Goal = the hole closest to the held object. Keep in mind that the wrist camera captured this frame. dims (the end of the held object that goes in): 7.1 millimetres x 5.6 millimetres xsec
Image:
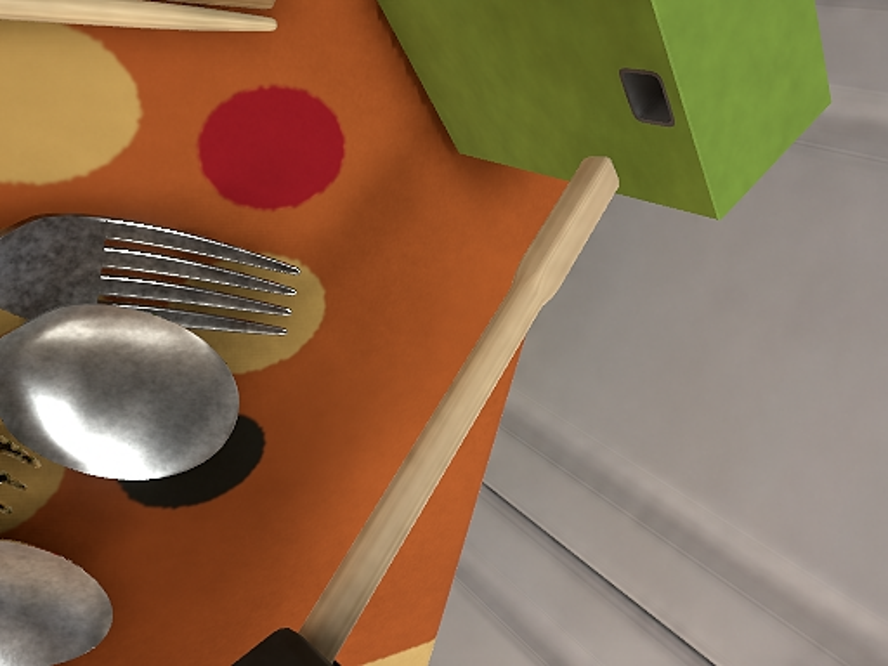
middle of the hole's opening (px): (646, 97)
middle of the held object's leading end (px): (603, 168)
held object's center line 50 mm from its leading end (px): (471, 389)
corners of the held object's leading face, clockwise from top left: (583, 153), (611, 153), (623, 183), (596, 183)
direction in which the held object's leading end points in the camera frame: [0.49, -0.77, 0.41]
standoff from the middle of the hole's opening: 13.5 mm
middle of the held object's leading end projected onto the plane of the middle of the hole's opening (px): (651, 122)
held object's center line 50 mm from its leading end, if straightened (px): (409, 359)
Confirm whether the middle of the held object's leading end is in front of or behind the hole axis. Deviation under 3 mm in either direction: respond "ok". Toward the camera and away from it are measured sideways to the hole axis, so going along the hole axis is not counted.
behind
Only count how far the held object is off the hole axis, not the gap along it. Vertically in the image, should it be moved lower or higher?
Higher
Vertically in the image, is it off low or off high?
Low
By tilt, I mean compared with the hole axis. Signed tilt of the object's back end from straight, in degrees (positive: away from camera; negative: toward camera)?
-11°
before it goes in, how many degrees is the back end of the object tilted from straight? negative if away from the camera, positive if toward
+11°
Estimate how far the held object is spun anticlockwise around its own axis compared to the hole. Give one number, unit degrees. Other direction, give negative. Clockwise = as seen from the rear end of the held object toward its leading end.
-1
